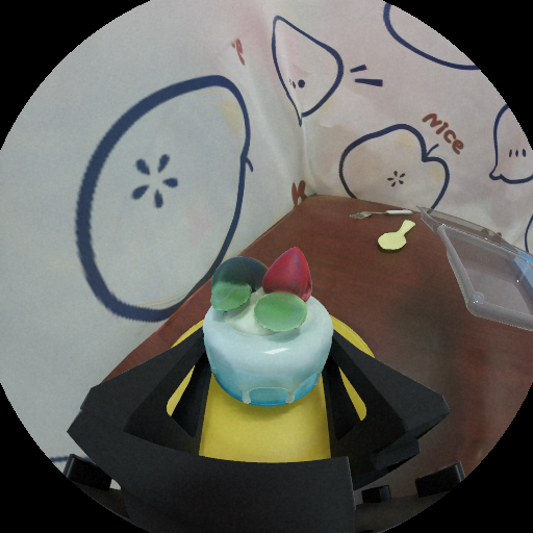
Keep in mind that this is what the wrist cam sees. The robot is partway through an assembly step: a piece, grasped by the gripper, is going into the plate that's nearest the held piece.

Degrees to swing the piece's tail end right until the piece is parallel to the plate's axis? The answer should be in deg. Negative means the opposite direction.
-7

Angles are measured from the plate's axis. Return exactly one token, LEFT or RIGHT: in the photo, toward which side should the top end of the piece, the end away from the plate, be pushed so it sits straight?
LEFT

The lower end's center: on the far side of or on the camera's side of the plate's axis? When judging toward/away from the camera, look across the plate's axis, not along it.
Far side

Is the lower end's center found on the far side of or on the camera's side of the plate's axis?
Far side

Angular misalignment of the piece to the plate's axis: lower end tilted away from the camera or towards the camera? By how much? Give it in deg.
Towards, 12 degrees

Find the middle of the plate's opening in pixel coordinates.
(264, 389)

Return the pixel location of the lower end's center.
(267, 359)

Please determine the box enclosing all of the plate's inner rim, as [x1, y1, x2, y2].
[152, 303, 383, 508]

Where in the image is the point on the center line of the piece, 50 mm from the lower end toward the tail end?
(269, 286)

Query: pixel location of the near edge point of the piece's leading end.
(278, 406)

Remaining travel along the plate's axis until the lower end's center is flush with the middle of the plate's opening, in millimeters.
8.2 mm

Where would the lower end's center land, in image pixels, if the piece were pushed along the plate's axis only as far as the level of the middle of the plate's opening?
(268, 365)

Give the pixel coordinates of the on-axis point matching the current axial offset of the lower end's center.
(263, 384)

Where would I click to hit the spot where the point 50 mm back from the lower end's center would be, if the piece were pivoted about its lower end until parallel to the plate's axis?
(259, 301)
